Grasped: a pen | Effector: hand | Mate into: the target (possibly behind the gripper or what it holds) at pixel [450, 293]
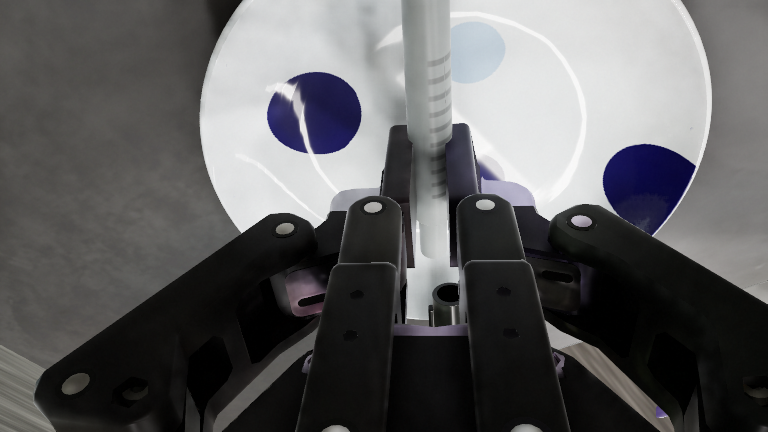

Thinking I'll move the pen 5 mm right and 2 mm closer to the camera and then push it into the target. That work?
Not yet. Swing the pen's rear end 16° farther from the camera, pivoting on its leading end. Then make that move, and push it straight in.
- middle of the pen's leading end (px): [433, 248]
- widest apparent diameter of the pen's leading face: 27 px
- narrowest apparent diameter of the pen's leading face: 21 px
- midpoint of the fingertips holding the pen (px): [430, 155]
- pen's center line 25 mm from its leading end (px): [431, 195]
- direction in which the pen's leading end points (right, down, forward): [0.08, 0.65, 0.75]
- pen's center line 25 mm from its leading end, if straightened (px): [431, 181]
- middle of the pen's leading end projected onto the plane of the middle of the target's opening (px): [435, 289]
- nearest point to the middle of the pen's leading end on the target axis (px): [449, 251]
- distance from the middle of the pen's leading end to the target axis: 5 mm
